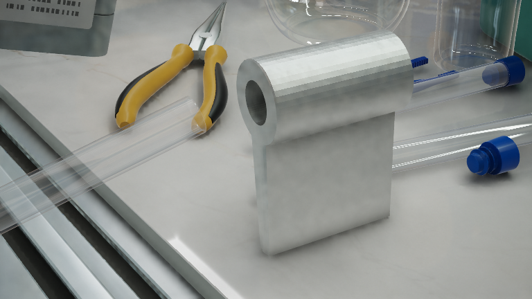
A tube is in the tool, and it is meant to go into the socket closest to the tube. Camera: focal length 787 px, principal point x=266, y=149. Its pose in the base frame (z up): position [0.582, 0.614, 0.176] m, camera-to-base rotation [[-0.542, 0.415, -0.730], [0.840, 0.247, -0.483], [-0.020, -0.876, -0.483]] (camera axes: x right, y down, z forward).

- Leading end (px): x=196, y=114
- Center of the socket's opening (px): x=255, y=103
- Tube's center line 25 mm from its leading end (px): x=129, y=147
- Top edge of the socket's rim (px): x=250, y=80
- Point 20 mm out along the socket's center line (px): x=201, y=116
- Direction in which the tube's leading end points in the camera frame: [0.85, -0.44, 0.30]
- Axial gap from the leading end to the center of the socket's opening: 0.0198 m
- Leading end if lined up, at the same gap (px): x=202, y=116
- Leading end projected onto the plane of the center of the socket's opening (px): x=249, y=101

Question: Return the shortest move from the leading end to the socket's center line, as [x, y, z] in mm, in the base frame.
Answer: [2.5, 4.5, 1.4]

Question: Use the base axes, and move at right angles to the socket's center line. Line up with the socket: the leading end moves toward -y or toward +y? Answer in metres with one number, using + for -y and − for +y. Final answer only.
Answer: -0.0045

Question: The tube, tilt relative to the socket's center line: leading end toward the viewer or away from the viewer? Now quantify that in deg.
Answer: 5 degrees toward

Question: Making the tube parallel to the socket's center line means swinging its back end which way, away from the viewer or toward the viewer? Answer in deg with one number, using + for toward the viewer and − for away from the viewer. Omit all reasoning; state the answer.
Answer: 5

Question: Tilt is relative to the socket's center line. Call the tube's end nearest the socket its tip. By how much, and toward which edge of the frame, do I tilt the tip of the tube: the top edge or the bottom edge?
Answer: 12° toward the bottom edge

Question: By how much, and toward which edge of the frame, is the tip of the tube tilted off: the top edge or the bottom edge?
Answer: 12° toward the top edge

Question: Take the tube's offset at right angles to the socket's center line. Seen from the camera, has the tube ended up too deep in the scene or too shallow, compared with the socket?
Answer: Too deep

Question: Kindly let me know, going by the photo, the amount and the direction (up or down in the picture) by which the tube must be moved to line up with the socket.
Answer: Down, 1.1 mm

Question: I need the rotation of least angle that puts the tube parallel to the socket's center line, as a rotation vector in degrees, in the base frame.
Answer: [-6, -12, -1]
